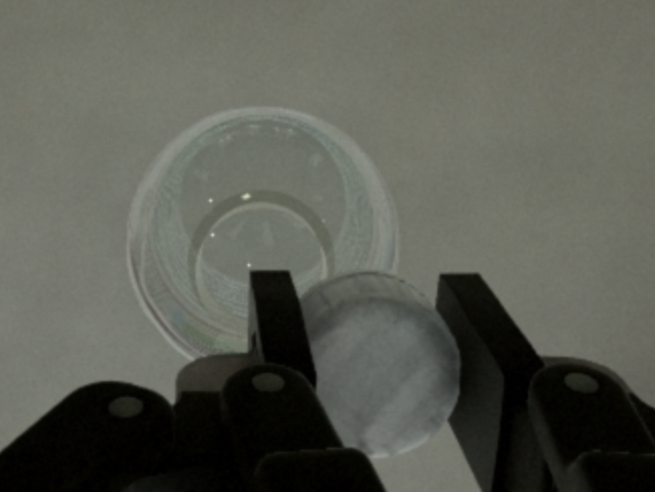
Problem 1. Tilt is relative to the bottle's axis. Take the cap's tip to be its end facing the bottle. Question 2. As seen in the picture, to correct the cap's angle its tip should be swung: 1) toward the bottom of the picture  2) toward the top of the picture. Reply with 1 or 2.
1
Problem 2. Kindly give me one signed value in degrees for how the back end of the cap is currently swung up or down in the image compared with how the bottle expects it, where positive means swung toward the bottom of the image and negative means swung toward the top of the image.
+8°
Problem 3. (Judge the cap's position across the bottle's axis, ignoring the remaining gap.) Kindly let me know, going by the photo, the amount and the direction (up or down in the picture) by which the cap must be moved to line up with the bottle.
Up, 11.0 mm
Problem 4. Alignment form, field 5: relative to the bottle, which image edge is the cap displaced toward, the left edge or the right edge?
Right edge
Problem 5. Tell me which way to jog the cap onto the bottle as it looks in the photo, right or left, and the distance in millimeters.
Left, 17.5 millimeters
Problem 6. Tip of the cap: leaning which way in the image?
Left
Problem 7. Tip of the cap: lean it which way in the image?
Right
